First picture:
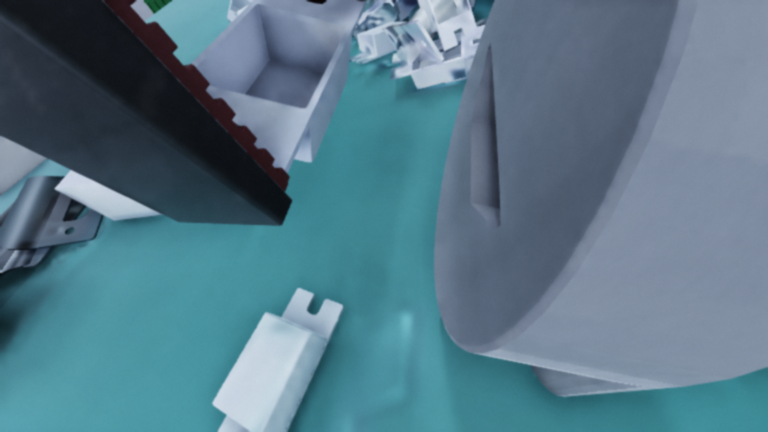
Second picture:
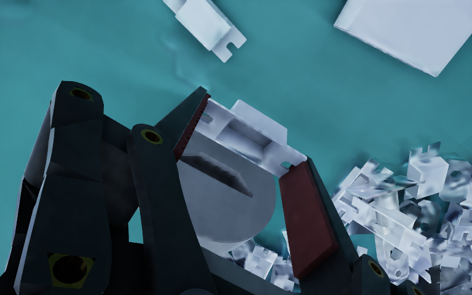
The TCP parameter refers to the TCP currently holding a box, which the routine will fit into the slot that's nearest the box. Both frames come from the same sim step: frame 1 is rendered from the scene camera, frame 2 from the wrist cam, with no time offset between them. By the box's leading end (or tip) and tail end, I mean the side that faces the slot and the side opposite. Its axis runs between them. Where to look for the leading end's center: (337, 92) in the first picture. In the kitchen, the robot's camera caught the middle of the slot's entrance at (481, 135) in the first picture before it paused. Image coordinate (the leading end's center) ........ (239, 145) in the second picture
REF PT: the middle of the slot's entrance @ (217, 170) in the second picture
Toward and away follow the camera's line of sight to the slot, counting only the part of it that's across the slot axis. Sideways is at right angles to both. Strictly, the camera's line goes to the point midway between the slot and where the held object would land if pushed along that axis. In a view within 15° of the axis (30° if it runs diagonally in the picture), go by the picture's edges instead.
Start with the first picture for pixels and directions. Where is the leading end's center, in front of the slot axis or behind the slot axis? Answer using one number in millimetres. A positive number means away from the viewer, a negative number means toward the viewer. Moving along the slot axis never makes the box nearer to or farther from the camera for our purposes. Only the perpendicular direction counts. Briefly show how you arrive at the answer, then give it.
The first picture: leading end at (337, 92), slot at (481, 135)
The second picture: leading end at (239, 145), slot at (217, 170)
Let g be the gap along the axis, d the offset away from the first picture's camera, and s the offset downward in the first picture
s ≈ -3.6 mm
In the first picture it looks 33.7 mm out along the axis: 0.97 g + 0.24 d + 0.01 s = 33.7
In the second picture it looks -0.4 mm across the axis (right is positive): 0.55 d - 0.83 s = -0.4
Solving: g = 36.3 mm, d = -6.2 mm
So: -6.2
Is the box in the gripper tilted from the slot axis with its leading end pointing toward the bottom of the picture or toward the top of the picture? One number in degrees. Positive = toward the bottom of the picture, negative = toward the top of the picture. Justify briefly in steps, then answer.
Leading end at (337, 92)
20 mm back along its center line: (252, 75)
If it were straight, that would be at (253, 76)
The difference has a component of 1.4 px toward the top of the picture
At about 4.73 px/mm, that's 1.4 / 4.73 = 0.3 mm
Its tail end leans asin(0.3 / 20) = 1° that way, so its leading end points toward the bottom of the picture
So: 1
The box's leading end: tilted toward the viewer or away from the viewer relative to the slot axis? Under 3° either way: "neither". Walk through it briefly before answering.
If it were straight, the box would be seen about 104° from end-on
It's seen about 103° from end-on
Its tail end leans 104 - 103 = 1° toward the viewer, so its leading end points away from the viewer
So: neither
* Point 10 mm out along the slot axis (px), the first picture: (442, 128)
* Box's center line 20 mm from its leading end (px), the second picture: (258, 125)
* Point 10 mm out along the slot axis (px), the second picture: (224, 162)
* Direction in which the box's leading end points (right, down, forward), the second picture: [-0.49, 0.54, 0.68]
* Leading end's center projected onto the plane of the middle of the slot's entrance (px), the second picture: (212, 175)
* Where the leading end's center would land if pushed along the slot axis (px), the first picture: (492, 120)
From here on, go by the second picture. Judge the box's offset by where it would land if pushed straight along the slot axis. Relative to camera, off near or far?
Near
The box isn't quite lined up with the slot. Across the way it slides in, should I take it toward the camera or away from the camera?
away
